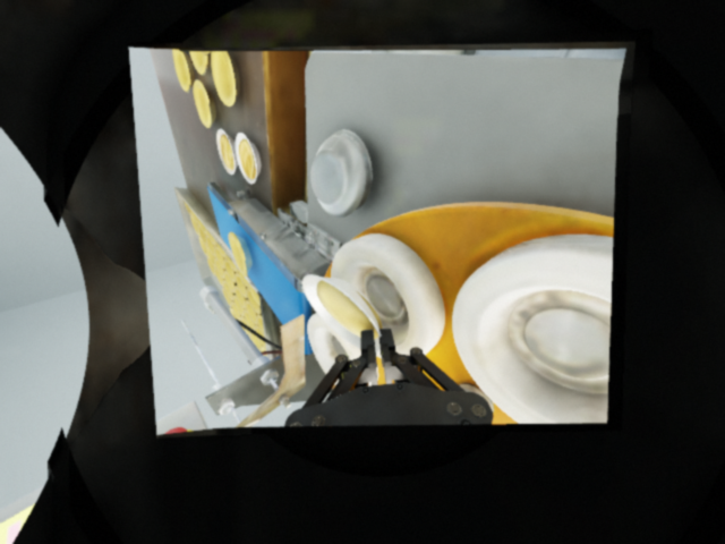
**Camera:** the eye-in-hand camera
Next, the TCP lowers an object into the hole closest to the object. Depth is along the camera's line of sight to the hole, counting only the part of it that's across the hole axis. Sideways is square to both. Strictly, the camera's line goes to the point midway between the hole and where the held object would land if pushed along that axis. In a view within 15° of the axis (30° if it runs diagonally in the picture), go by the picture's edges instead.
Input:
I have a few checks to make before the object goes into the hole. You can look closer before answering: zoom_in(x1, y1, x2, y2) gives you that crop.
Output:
zoom_in(260, 220, 460, 420)
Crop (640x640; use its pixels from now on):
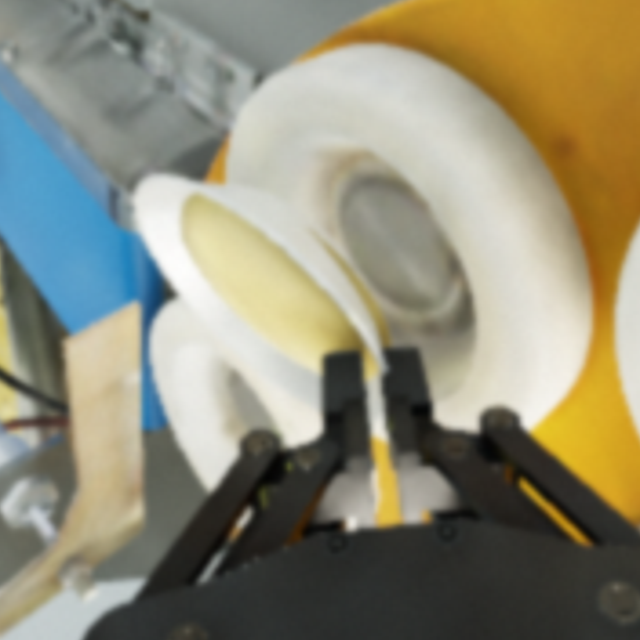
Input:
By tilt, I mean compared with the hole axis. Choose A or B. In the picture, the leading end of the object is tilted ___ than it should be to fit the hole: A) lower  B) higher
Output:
B
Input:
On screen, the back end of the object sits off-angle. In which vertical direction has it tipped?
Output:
Down
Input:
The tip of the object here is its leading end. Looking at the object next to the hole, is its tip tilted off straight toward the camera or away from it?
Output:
Its tip is tilted off toward the camera.
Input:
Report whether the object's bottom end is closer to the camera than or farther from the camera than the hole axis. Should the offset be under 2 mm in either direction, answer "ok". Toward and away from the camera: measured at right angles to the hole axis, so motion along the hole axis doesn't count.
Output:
ok
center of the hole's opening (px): (358, 274)
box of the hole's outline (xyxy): [265, 137, 474, 406]
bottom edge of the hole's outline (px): (432, 405)
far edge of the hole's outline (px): (292, 308)
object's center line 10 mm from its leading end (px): (267, 292)
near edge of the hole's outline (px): (445, 229)
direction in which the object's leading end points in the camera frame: [0.61, -0.62, 0.49]
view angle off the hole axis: 55 degrees
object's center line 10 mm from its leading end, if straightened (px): (262, 281)
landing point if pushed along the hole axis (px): (337, 240)
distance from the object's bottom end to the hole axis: 9.7 mm
